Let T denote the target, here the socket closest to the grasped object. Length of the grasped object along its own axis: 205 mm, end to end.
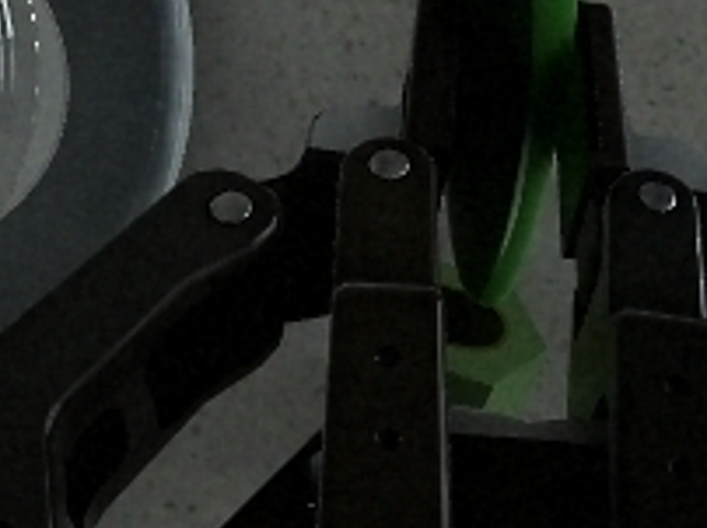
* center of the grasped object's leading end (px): (486, 300)
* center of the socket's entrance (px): (457, 316)
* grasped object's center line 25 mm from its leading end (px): (494, 196)
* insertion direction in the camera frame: [-0.32, 0.81, 0.50]
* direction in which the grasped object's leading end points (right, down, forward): [-0.06, 0.80, 0.59]
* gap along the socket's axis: 5.3 mm
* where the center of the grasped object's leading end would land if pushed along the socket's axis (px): (478, 321)

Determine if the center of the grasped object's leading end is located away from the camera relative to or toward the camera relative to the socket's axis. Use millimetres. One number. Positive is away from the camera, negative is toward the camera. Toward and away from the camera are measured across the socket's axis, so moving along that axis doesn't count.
1.0

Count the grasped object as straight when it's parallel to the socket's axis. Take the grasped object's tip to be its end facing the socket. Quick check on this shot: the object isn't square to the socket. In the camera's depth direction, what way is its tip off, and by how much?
Away from the camera, 8°

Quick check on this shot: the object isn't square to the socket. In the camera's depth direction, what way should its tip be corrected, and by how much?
Toward the camera, 8°

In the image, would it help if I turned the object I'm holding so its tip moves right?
No

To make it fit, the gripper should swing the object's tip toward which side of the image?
Left
